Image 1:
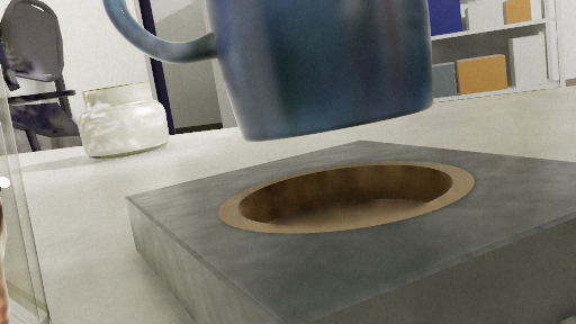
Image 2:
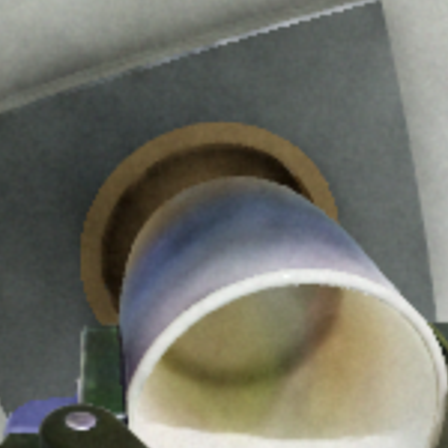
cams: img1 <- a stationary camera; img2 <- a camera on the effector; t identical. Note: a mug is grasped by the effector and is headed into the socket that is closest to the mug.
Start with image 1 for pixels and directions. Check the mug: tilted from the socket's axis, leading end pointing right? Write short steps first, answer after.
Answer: Leading end at (336, 124)
30 mm back along its center line: (317, 18)
If it were straight, that would be at (322, 16)
The difference has a component of 4.5 px left
At about 3.65 px/mm, that's 4.5 / 3.65 = 1.2 mm
Its back end leans asin(1.2 / 30) = 2° that way, so its leading end points right
Final answer: yes
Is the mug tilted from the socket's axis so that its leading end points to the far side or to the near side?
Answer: near side
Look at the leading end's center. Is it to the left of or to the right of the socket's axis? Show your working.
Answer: Leading end at (336, 124), socket at (342, 190)
Gap along the axis ≈ 19.2 mm
Pushed straight in, it lands at (345, 189)
Its miss has a component of 3.2 px right
Scale that way ≈ 3.47 px/mm
Offset = 3.2 / 3.47 = 0.9 mm
Final answer: right
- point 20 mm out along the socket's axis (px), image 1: (333, 122)
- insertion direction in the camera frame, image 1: [0.15, 0.97, 0.18]
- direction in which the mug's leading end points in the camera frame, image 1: [0.19, 0.98, 0.10]
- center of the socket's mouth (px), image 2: (214, 254)
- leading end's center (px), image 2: (233, 278)
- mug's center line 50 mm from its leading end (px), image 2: (273, 382)
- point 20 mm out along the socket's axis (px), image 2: (232, 283)
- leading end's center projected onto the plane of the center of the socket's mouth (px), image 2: (215, 251)
